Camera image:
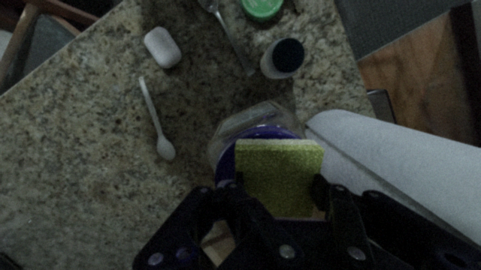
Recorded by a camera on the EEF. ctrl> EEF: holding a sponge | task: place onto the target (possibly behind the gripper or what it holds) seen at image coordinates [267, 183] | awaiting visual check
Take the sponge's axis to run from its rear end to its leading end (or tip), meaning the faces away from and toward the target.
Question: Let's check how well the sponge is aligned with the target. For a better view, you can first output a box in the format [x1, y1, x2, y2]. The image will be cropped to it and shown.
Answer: [180, 80, 360, 260]
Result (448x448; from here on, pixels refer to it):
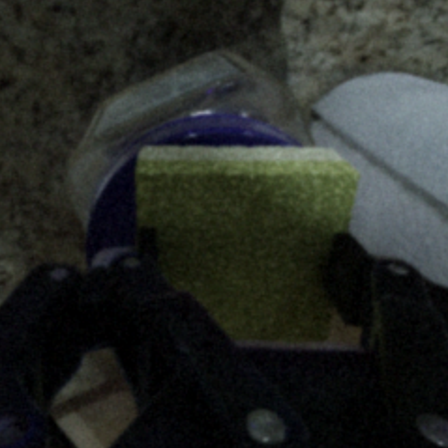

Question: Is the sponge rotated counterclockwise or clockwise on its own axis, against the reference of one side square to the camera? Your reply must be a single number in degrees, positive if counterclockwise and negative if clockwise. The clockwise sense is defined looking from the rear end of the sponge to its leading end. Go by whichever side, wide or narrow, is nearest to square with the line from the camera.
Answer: -13

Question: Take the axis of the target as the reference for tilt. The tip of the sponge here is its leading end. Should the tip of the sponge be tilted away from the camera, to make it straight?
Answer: Yes

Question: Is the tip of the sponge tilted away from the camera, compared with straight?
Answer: No

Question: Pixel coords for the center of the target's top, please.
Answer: x=217, y=256

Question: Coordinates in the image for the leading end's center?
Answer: x=225, y=275

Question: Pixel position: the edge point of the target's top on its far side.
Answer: x=243, y=359

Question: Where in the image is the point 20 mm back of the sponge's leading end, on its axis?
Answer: x=232, y=313

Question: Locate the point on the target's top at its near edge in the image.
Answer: x=187, y=134

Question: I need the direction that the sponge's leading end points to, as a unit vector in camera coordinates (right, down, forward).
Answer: [0.02, -0.39, 0.92]

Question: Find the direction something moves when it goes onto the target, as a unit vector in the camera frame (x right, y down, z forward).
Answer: [0.01, -0.29, 0.96]

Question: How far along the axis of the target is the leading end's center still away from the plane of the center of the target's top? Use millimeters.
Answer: 12.8 mm

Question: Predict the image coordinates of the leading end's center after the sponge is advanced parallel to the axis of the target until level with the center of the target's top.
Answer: x=220, y=257

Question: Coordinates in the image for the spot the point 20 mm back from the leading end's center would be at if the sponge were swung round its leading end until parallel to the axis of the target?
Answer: x=233, y=308
